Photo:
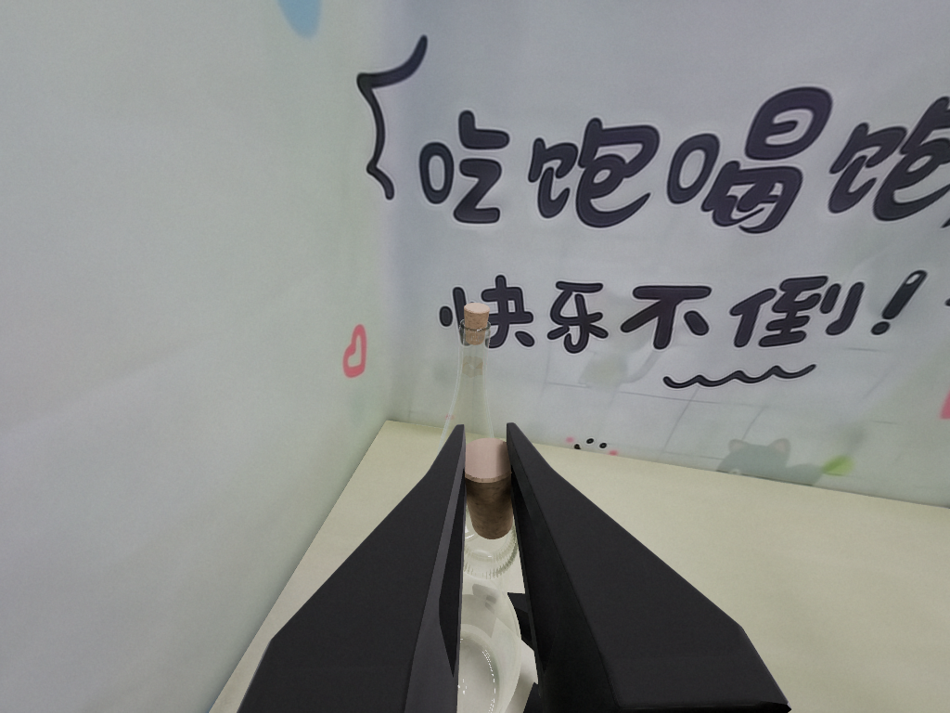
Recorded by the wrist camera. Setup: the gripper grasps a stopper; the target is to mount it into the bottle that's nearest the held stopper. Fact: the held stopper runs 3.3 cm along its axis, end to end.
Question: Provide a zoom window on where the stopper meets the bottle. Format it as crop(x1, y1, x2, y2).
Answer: crop(400, 410, 600, 610)
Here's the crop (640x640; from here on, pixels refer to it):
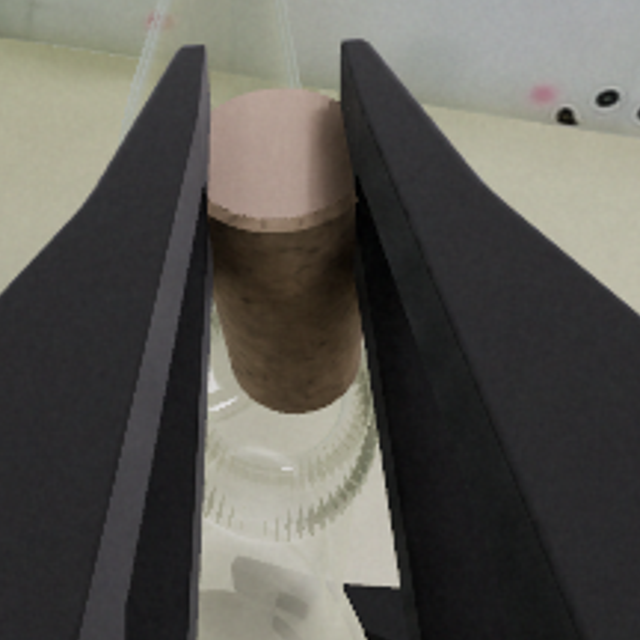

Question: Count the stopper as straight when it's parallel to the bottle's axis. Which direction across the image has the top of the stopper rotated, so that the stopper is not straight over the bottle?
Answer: Left

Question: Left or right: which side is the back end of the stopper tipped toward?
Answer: Left

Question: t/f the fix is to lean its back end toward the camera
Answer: true

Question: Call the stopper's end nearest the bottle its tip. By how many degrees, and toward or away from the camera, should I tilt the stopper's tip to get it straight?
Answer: 7 degrees, away from the camera.

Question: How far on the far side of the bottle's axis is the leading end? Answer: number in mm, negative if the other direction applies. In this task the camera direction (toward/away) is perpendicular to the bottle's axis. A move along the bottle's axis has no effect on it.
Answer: -4.8

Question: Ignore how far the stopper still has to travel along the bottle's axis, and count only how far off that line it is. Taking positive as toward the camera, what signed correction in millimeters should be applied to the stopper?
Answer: -4.8 mm
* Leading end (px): (295, 355)
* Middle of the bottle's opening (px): (274, 367)
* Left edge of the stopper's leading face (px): (231, 347)
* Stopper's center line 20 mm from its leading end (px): (285, 236)
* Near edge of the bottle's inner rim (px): (260, 452)
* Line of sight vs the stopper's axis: 38°
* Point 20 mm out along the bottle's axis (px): (287, 281)
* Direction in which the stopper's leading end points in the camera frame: [0.09, 0.92, 0.38]
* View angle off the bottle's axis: 29°
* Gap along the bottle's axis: 12.7 mm
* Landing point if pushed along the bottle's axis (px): (287, 407)
